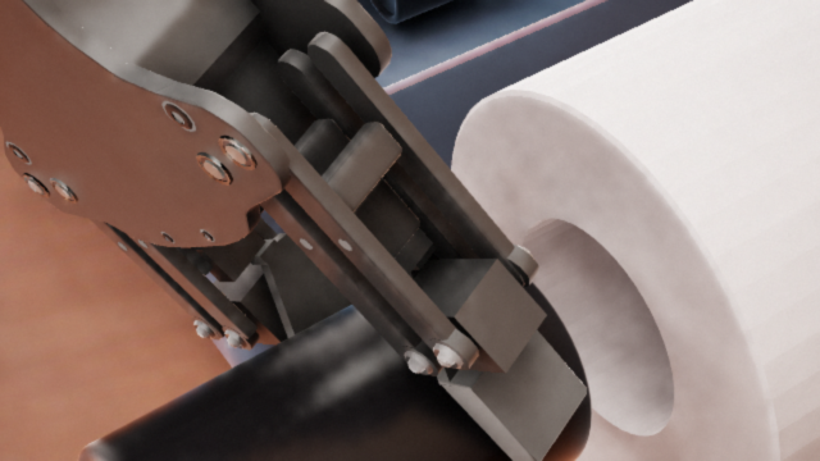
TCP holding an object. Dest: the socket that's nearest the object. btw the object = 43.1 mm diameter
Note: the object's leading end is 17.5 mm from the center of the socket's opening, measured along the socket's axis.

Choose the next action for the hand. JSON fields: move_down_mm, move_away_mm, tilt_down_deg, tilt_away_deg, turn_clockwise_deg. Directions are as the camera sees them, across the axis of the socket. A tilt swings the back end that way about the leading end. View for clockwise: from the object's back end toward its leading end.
{"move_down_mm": 2.9, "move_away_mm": 0.4, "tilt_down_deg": 0, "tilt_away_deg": 7, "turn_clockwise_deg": 0}
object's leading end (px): (509, 356)
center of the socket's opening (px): (593, 328)
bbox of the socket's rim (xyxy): [521, 218, 674, 436]
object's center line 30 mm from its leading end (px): (374, 432)
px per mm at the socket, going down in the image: 5.5
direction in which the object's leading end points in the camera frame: [0.79, -0.38, 0.49]
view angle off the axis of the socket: 64°
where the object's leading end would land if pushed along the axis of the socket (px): (586, 313)
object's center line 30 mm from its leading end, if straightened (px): (366, 435)
